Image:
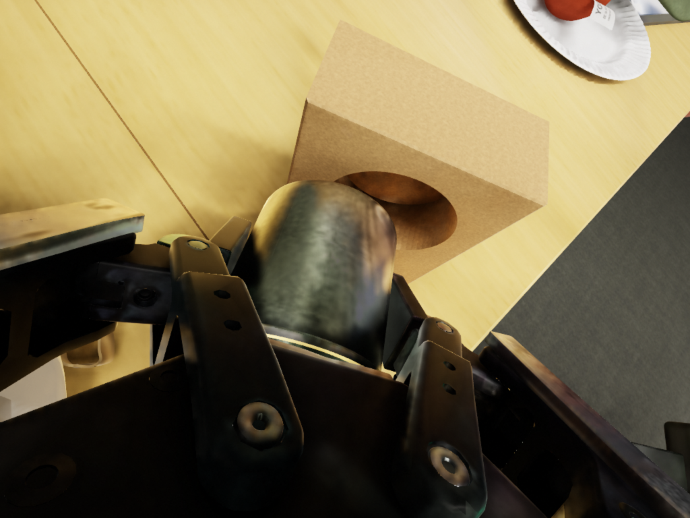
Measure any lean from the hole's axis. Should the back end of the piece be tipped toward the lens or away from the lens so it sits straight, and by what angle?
Away from the lens, 9°
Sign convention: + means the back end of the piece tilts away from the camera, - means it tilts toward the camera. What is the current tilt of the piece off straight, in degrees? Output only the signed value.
-9
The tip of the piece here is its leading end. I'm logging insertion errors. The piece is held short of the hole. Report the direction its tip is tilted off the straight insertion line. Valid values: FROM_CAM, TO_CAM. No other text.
FROM_CAM
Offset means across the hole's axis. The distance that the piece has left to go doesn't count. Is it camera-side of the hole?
Yes.
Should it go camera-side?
No.
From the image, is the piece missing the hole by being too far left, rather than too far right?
Yes
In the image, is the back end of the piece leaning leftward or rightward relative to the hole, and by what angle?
Rightward, 2°
